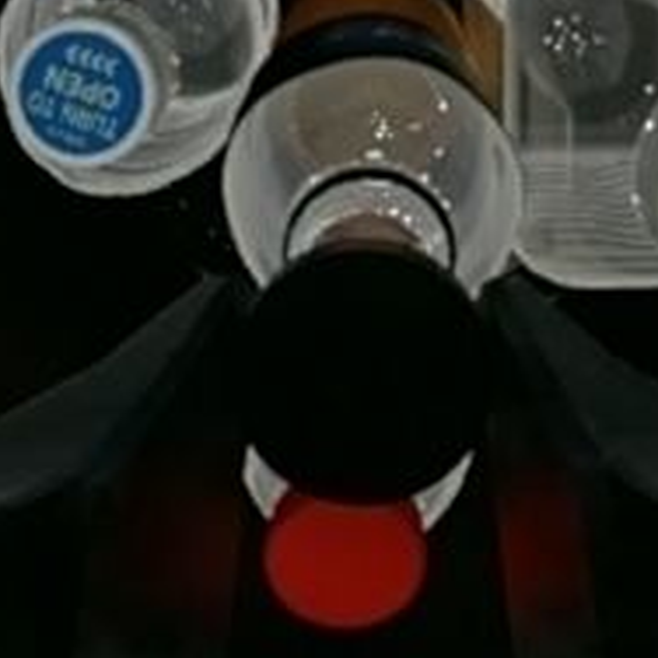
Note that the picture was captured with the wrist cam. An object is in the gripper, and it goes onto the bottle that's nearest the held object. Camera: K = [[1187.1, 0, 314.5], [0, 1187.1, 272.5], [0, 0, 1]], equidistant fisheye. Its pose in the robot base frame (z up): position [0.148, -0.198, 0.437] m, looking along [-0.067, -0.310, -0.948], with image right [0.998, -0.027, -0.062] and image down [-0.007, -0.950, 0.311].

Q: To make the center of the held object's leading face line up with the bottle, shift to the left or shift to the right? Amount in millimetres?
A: 0.2 mm left
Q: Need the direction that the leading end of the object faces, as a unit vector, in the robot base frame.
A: [0.00, -0.17, -0.99]
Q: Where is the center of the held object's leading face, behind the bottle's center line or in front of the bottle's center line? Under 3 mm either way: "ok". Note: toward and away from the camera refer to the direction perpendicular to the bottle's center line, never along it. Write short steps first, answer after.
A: Leading end at (363, 361), bottle at (367, 276)
Gap along the axis ≈ 55.0 mm
Pushed straight on, it lands at (371, 232)
Its miss has a component of 43.8 px toward the viewer
Scale that way ≈ 5.81 px/mm
Offset = 43.8 / 5.81 = 7.5 mm
=> In front
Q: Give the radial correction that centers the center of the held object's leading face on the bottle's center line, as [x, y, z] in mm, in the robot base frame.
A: [-0.8, -7.5, 0.0]
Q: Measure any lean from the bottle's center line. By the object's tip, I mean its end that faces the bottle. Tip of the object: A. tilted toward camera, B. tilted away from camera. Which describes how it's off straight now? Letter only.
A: B
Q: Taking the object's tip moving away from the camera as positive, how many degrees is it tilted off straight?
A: 10°
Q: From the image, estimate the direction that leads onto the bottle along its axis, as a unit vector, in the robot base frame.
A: [0.00, 0.00, -1.00]
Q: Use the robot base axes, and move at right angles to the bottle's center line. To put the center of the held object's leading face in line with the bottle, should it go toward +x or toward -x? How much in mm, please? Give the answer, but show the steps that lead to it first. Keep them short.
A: Move to the right ≈ -0.2 mm, along [1.00, -0.07, 0.00]
Move away from the viewer ≈ 7.5 mm, along [-0.07, -1.00, 0.00]
x: -0.2 × 1.0 + 7.5 × -0.07 = -0.7 mm
=> 0.7 mm -x
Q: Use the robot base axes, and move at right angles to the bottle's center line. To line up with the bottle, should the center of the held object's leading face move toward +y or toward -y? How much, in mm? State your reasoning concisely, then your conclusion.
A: Move to the right ≈ -0.2 mm, along [1.00, -0.07, 0.00]
Move away from the viewer ≈ 7.5 mm, along [-0.07, -1.00, 0.00]
y: -0.2 × -0.07 + 7.5 × -1.0 = -7.5 mm
=> 7.5 mm -y
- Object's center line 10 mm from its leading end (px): (362, 381)
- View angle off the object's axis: 13°
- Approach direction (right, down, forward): [0.06, -0.31, 0.95]
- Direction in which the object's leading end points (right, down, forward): [0.06, -0.15, 0.99]
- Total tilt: 10°
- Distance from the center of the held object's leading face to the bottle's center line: 7.5 mm
